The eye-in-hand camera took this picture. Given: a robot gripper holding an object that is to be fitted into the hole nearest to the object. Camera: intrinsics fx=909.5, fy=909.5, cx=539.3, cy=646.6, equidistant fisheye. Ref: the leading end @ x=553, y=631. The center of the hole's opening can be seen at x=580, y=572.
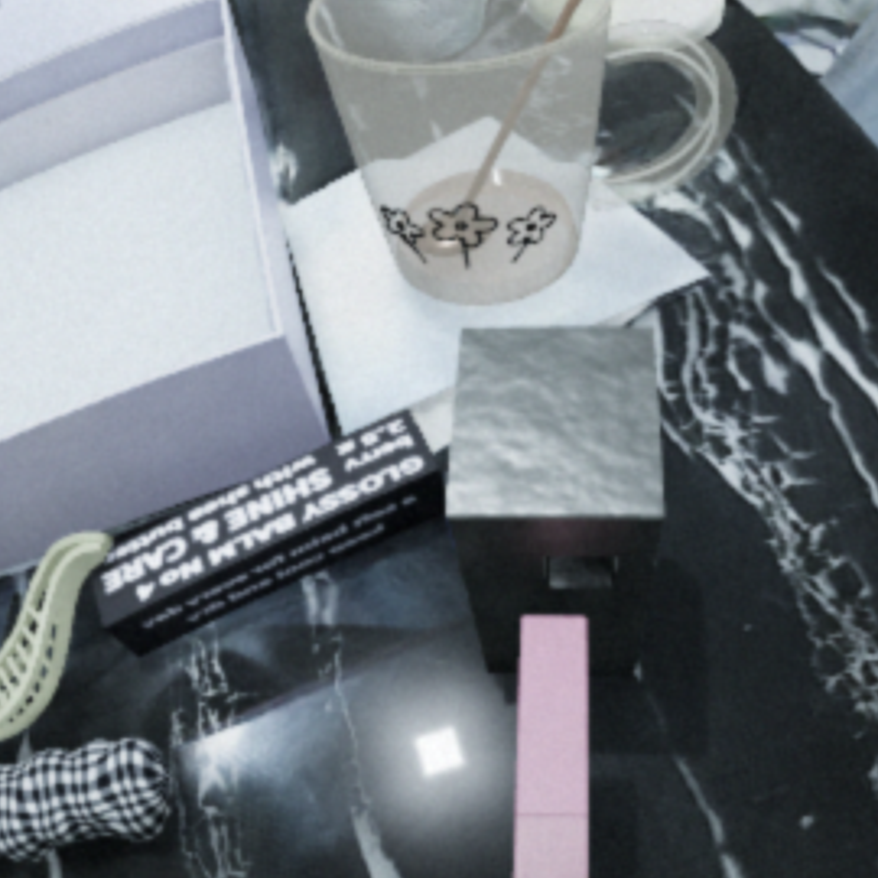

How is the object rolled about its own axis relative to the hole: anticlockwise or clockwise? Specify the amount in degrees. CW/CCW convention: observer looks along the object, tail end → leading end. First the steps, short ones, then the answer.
Across its leading end, its midline runs from x=521, y=631 to x=585, y=632
Matched to the hole, that would run from x=521, y=631 to x=585, y=631
So it's rolled about 2° clockwise
So: Clockwise, 2°
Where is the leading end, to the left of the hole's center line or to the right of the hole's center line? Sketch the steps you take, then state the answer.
Leading end at x=553, y=631, hole at x=580, y=572
Gap along the axis ≈ 12.5 mm
Pushed straight in, it lands at x=554, y=577
Its miss has a component of 25.6 px to the left
Scale that way ≈ 4.76 px/mm
Offset = 25.6 / 4.76 = 5.4 mm
So: Left
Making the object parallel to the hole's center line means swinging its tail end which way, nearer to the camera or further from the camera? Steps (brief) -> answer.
If it were straight, the object would be seen about 68° from end-on
It's seen about 58° from end-on
Its tail end leans 68 - 58 = 10° nearer to the camera, so its leading end points further from the camera
So: Further
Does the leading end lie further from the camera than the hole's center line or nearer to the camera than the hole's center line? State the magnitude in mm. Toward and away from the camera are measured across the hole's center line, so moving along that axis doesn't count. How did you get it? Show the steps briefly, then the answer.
Leading end at x=553, y=631, hole at x=580, y=572
Gap along the axis ≈ 12.5 mm
Pushed straight in, it lands at x=554, y=577
Its miss has a component of 4.9 px further from the camera
Scale that way ≈ 2.03 px/mm
Offset = 4.9 / 2.03 = 2.4 mm
So: Further, 2.4 mm
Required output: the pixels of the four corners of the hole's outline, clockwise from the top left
x=543, y=556, x=617, y=556, x=614, y=587, x=545, y=586
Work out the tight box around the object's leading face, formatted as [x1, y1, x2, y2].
[521, 614, 586, 648]
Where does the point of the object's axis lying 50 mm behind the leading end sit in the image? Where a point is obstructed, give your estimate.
x=551, y=865
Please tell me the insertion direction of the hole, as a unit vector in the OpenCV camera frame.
[0.02, -0.93, 0.35]
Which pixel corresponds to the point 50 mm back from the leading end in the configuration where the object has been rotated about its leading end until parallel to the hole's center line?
x=549, y=875
